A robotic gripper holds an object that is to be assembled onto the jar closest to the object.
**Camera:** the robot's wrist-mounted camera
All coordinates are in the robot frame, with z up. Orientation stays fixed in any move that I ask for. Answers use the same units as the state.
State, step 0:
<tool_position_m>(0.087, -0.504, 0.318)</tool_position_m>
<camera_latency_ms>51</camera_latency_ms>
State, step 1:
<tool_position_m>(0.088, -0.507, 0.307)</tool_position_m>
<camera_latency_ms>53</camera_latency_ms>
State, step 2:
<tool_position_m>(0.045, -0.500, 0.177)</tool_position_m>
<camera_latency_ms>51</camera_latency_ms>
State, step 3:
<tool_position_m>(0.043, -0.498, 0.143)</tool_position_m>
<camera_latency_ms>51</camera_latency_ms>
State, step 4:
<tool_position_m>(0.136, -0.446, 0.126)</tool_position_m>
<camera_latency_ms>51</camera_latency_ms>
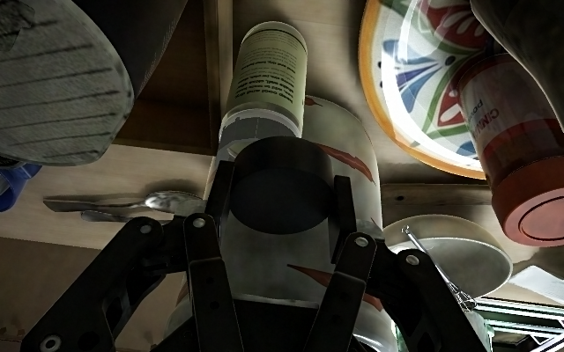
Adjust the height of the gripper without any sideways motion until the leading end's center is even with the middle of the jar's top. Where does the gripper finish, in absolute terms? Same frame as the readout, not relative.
(0.136, -0.446, 0.115)
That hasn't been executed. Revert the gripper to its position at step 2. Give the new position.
(0.045, -0.500, 0.177)
